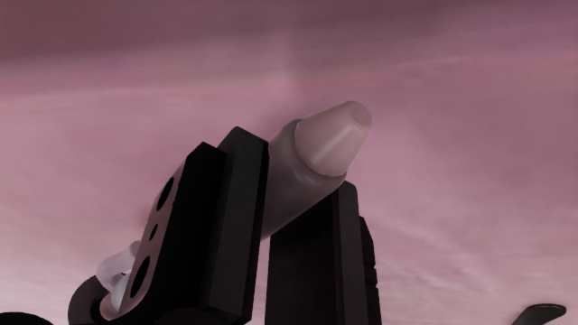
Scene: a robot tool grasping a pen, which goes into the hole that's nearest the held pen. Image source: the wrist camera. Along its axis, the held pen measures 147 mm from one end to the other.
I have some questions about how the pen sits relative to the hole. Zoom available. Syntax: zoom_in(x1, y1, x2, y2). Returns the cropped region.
zoom_in(50, 225, 150, 325)
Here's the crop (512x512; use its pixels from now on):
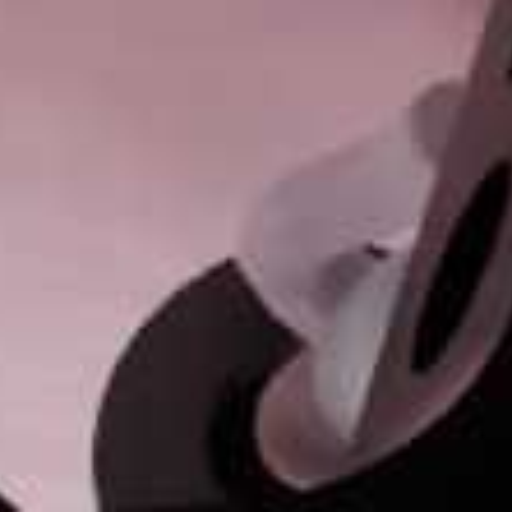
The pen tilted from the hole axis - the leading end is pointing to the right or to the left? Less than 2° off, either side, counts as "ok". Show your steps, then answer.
Leading end at x=323, y=425
10 mm back along its center line: x=361, y=396
If it were straight, that would be at x=331, y=394
The difference has a component of 30.2 px to the right
At about 14.43 px/mm, that's 30.2 / 14.43 = 2.1 mm
Its rear end leans asin(2.1 / 10) = 12° that way, so its leading end points to the left
So: Left
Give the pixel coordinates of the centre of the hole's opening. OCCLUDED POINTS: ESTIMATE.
x=308, y=429
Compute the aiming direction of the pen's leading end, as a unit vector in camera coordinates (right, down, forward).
[-0.55, 0.43, 0.72]
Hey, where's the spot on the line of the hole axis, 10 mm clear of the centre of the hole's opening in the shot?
x=315, y=399
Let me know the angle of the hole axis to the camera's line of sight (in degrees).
12
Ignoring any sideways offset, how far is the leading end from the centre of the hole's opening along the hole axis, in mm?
Can't tell exactly from nearly end-on: roughly 0 to 20 mm. A side view would help.
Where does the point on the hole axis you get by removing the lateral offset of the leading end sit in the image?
x=310, y=419
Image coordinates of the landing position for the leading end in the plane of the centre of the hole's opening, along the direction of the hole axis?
x=320, y=434
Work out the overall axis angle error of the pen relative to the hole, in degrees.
12
